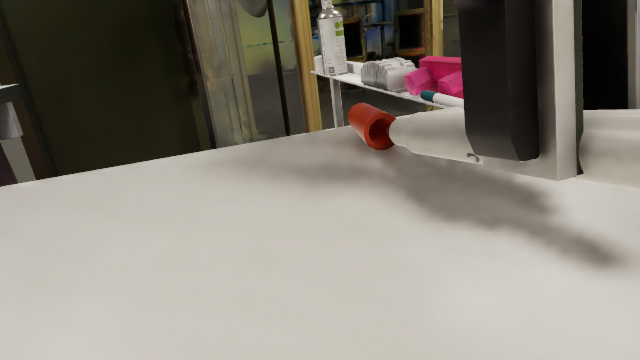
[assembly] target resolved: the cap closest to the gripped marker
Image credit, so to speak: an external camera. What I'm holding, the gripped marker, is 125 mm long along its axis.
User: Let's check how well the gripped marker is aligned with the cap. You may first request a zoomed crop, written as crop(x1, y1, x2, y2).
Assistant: crop(350, 80, 450, 180)
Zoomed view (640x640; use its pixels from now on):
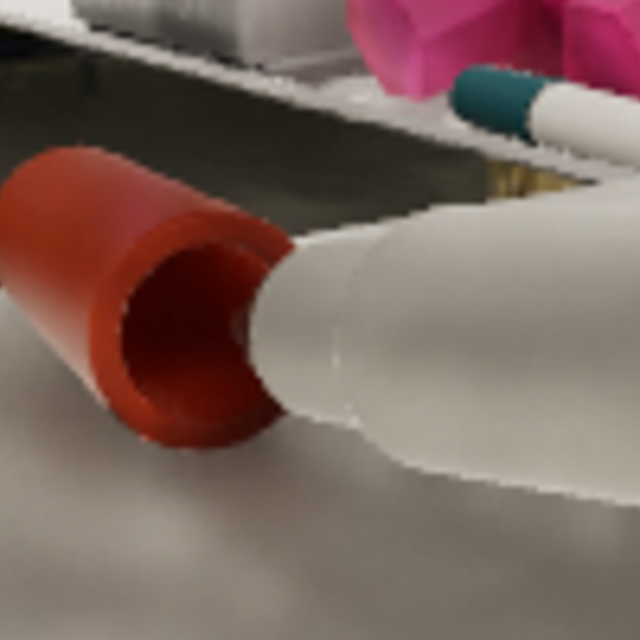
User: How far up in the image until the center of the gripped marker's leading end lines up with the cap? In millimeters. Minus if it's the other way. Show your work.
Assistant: Leading end at (236, 323), cap at (210, 334)
Gap along the axis ≈ 2.8 mm
Pushed straight in, it lands at (223, 314)
Its miss has a component of 19.9 px up in the image
Scale that way ≈ 14.8 px/mm
Offset = 19.9 / 14.8 = 1.3 mm
=> -1.3
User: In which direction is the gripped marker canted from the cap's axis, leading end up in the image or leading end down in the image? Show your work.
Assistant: Leading end at (236, 323)
30 mm back along its center line: (487, 342)
If it were straight, that would be at (407, 441)
The difference has a component of 92.5 px up in the image
At about 17.77 px/mm, that's 92.5 / 17.77 = 5.2 mm
Its back end leans asin(5.2 / 30) = 10° that way, so its leading end points down in the image
=> Down
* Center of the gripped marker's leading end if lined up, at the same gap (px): (222, 343)
